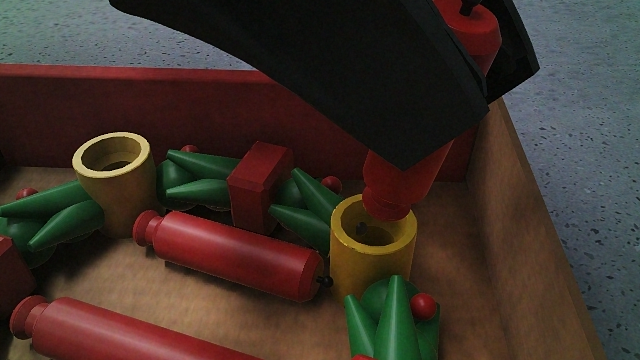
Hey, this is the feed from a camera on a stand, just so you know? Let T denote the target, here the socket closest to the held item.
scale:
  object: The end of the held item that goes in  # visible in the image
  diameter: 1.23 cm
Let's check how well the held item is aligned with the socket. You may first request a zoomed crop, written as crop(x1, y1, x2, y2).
crop(270, 120, 490, 340)
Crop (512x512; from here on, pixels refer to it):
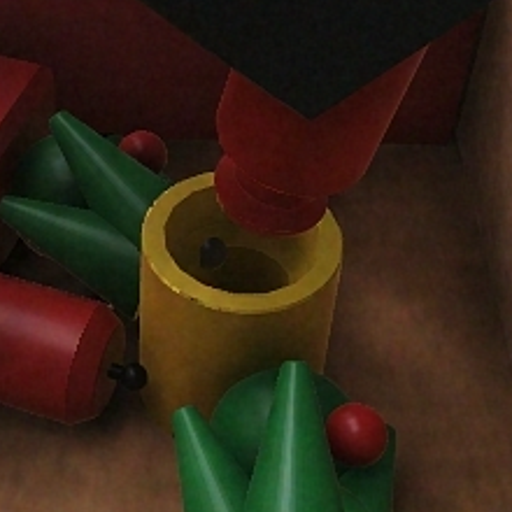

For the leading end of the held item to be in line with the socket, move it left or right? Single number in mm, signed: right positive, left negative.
-2.2

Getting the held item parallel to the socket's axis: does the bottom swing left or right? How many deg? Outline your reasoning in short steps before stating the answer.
Bottom at (266, 199)
10 mm back along its center line: (292, 136)
If it were straight, that would be at (274, 126)
The difference has a component of 18.9 px right
At about 10.01 px/mm, that's 18.9 / 10.01 = 1.9 mm
Its top leans asin(1.9 / 10) = 11° that way, so its bottom points left
So: 11° right

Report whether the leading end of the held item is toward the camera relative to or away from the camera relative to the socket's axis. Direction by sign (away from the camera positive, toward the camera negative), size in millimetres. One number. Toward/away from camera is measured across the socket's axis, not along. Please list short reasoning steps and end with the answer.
Bottom at (266, 199), socket at (242, 235)
Gap along the axis ≈ 13.7 mm
Pushed straight in, it lands at (256, 286)
Its miss has a component of 49.1 px toward the camera
Scale that way ≈ 6.18 px/mm
Offset = 49.1 / 6.18 = 7.9 mm
So: -7.9

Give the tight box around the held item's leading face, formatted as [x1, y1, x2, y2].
[211, 156, 321, 244]
